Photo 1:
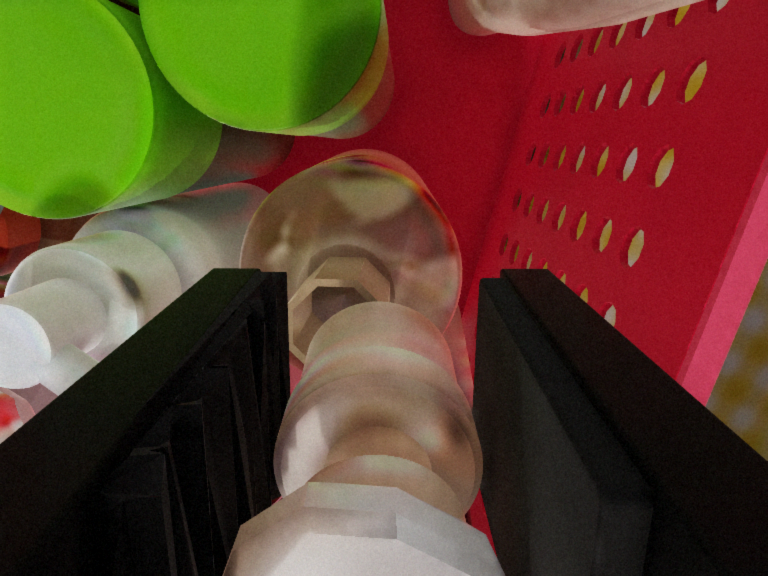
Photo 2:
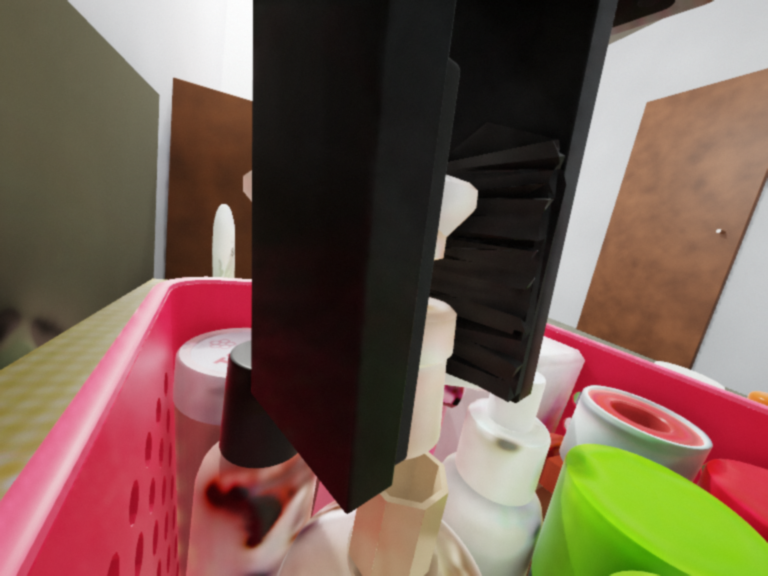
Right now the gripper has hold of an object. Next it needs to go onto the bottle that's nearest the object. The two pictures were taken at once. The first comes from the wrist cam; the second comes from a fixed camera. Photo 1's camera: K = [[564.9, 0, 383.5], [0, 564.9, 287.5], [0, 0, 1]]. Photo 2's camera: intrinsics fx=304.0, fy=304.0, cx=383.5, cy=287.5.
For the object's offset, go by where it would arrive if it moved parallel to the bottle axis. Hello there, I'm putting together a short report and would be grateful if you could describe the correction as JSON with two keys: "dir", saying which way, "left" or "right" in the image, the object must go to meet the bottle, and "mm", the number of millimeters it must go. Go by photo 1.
{"dir": "left", "mm": 9}
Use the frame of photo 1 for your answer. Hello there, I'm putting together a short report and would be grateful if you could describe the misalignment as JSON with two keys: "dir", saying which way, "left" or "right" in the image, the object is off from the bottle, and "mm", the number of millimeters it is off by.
{"dir": "right", "mm": 9}
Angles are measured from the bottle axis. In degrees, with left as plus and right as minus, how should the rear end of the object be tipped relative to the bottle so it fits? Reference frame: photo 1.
+2°
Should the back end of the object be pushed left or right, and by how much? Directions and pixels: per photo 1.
Left, 2°
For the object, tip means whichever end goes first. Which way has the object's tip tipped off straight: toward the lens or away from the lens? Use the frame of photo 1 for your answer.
Toward the lens, by 4°.
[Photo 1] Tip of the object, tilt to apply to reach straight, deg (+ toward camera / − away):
-4°
